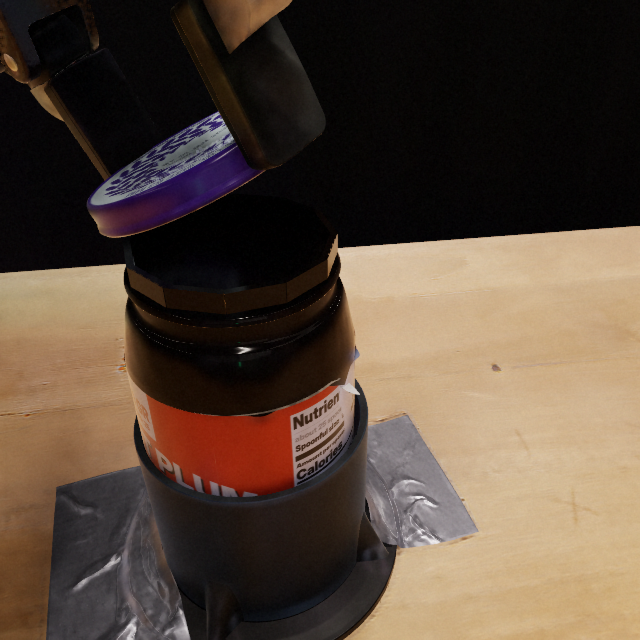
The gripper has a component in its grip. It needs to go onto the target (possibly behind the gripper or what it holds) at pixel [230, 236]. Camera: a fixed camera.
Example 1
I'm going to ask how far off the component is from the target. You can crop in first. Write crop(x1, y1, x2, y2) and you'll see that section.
crop(0, 10, 380, 390)
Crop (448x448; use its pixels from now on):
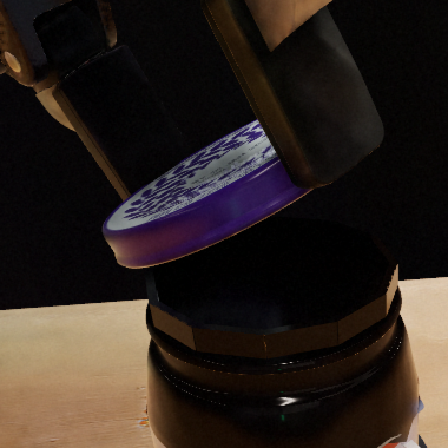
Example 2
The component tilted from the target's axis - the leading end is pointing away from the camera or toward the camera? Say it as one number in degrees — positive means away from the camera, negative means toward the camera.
-8
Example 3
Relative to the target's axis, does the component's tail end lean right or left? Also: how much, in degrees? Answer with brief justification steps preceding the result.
Leading end at (246, 188)
10 mm back along its center line: (224, 148)
If it were straight, that would be at (241, 145)
The difference has a component of 17.7 px left
At about 4.51 px/mm, that's 17.7 / 4.51 = 3.9 mm
Its tail end leans asin(3.9 / 10) = 23° that way, so its leading end points right
Answer: left, 23 degrees
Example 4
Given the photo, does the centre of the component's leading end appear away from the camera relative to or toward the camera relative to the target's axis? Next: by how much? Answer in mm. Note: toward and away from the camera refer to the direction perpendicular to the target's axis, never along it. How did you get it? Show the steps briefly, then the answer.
Leading end at (246, 188), target at (272, 266)
Gap along the axis ≈ 16.5 mm
Pushed straight on, it lands at (254, 253)
Its miss has a component of 15.4 px away from the camera
Scale that way ≈ 1.85 px/mm
Offset = 15.4 / 1.85 = 8.3 mm
Answer: away, 8.3 mm
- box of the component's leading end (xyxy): [119, 117, 377, 269]
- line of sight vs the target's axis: 63 degrees
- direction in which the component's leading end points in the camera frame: [0.42, 0.77, 0.48]
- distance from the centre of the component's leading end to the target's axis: 9.2 mm
